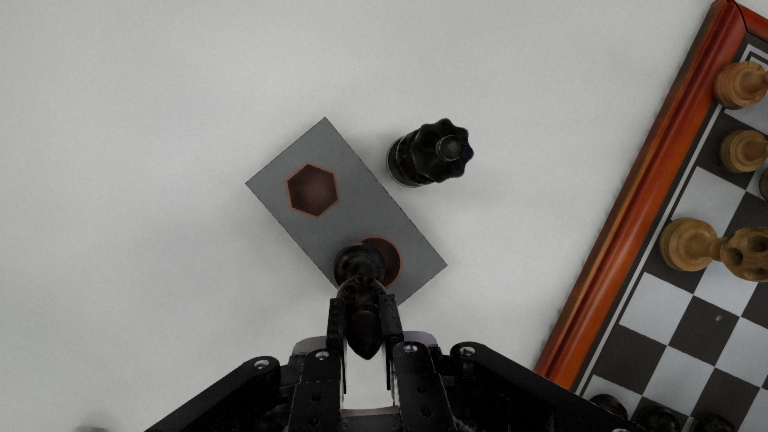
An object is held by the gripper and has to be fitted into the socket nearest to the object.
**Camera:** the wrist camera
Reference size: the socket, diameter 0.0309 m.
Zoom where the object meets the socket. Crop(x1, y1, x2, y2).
crop(270, 210, 440, 380)
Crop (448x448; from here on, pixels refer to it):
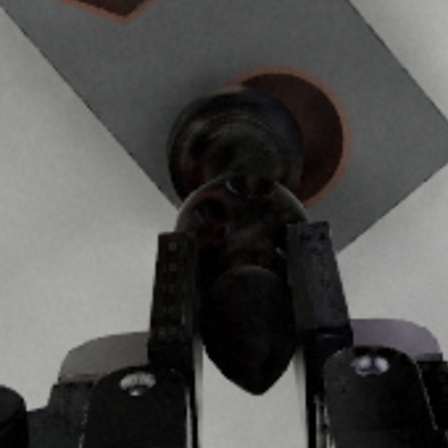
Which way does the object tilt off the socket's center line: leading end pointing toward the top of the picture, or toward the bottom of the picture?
up
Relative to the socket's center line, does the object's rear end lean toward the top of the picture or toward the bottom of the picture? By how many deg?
down, 11°
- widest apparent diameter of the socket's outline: 138 px
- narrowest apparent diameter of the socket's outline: 134 px
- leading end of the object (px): (235, 148)
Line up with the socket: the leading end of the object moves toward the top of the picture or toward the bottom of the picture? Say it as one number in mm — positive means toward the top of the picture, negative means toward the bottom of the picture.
+1
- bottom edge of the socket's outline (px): (275, 208)
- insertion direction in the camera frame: [-0.06, -0.08, 0.99]
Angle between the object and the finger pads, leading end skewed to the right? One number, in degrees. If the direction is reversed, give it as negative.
0
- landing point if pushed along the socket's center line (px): (235, 144)
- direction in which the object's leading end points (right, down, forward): [-0.07, -0.27, 0.96]
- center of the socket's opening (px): (275, 141)
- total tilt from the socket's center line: 11°
